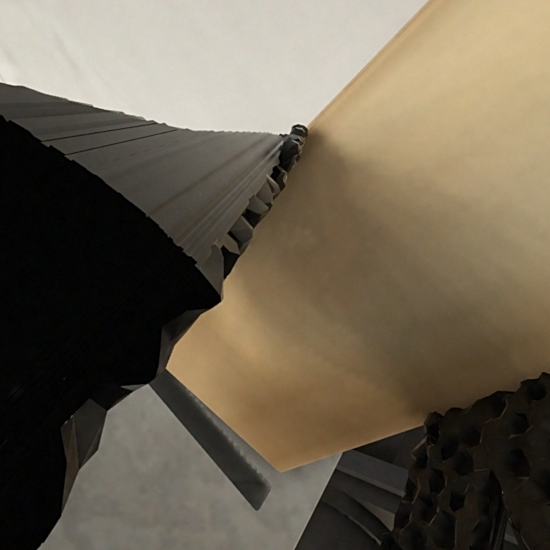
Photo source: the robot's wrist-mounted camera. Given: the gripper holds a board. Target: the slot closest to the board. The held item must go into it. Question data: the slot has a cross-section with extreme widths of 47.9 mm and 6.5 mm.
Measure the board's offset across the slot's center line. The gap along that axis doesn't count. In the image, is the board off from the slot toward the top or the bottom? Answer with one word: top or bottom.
top
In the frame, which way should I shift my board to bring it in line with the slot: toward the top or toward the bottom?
bottom
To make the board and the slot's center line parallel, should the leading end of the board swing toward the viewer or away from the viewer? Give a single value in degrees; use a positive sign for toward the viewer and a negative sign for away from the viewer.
-10
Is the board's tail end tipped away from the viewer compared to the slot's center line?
yes
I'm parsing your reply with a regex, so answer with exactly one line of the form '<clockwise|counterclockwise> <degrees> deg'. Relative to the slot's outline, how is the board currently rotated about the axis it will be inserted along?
counterclockwise 7 deg
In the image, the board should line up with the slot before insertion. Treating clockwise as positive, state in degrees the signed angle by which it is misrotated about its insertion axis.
-7°
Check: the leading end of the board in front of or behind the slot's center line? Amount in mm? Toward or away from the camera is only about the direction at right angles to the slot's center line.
1.4 mm in front
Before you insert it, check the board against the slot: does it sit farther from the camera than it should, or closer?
Closer
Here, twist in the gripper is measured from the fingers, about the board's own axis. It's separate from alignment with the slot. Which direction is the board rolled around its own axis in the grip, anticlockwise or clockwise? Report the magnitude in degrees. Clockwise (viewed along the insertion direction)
1° anticlockwise
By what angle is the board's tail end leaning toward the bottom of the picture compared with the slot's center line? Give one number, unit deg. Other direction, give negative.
-11
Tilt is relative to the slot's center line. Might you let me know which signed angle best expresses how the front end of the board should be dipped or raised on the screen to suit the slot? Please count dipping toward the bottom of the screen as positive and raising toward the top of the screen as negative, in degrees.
-11°
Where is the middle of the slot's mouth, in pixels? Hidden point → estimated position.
[195, 417]
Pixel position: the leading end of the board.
[203, 389]
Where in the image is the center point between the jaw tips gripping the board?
[379, 270]
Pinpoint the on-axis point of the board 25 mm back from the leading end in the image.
[274, 344]
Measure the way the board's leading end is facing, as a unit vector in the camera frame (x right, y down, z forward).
[-0.53, 0.60, 0.61]
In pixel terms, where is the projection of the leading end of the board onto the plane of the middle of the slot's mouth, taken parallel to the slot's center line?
[186, 392]
